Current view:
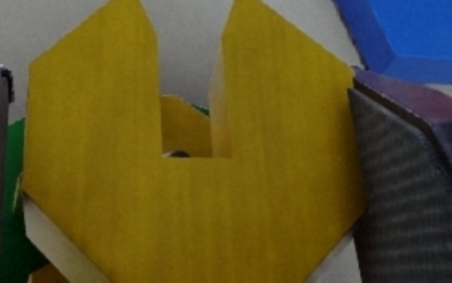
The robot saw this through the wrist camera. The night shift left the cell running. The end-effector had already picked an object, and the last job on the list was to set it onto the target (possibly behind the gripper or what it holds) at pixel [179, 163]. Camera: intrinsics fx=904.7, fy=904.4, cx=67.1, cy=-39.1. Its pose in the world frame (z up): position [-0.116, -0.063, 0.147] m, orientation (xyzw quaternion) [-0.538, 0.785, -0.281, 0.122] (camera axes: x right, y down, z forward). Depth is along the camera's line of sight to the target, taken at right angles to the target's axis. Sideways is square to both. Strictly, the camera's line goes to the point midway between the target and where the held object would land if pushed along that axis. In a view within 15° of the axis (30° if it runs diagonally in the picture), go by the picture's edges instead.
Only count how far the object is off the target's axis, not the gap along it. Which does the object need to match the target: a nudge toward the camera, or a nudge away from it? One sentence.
It needs a nudge away from the camera.
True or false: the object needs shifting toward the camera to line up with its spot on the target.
False
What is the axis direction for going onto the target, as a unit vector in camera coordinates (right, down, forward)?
[-0.11, 0.57, 0.81]
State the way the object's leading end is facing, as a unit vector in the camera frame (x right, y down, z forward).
[0.01, 0.61, 0.79]
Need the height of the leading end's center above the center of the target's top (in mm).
5 mm
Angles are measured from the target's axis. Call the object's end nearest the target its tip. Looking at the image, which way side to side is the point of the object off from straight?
Right
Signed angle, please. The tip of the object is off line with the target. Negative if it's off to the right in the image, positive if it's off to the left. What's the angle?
-7.4°
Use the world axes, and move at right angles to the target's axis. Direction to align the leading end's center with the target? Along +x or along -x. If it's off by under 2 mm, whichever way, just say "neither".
+x
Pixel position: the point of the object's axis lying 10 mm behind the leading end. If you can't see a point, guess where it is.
[192, 139]
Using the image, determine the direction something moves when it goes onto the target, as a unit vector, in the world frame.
[0.00, 0.00, -1.00]
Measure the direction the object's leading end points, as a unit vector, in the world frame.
[-0.09, -0.09, -0.99]
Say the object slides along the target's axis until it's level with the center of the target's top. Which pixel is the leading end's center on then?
[175, 192]
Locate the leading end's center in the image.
[183, 178]
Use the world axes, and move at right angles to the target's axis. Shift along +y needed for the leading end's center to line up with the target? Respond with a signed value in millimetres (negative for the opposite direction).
-2
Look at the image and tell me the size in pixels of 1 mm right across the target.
8.3
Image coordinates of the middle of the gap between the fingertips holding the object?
[185, 69]
